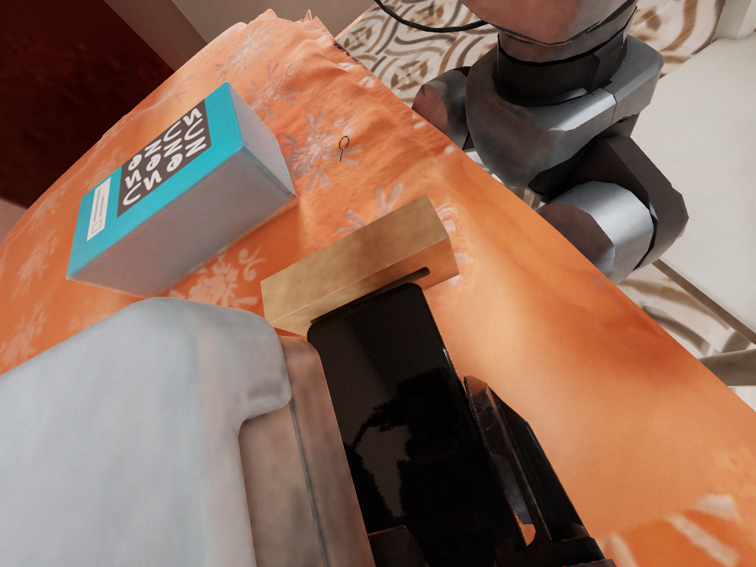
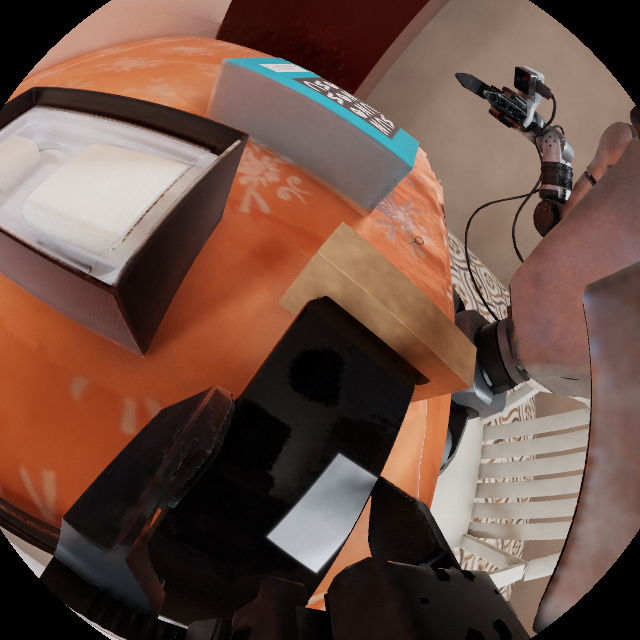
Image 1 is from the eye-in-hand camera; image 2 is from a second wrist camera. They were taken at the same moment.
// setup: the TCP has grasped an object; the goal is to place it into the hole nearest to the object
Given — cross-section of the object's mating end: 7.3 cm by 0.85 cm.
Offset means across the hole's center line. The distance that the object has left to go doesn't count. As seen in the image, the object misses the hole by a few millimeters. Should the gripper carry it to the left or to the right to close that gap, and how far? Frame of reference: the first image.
To the right, 5.5 mm
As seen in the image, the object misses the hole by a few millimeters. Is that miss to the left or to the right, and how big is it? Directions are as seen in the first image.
To the left, 5.5 mm
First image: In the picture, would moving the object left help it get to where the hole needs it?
No
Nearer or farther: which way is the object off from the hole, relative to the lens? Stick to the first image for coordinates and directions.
Farther
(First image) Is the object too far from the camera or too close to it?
Too far from the camera, by 2.0 mm.
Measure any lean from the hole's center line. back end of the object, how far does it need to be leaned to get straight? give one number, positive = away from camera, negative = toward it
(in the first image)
-3°
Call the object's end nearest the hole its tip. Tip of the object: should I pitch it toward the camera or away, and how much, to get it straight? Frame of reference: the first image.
Away, 3°
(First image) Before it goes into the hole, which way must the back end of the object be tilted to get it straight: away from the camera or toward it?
The back end must be tilted 3° toward the camera.
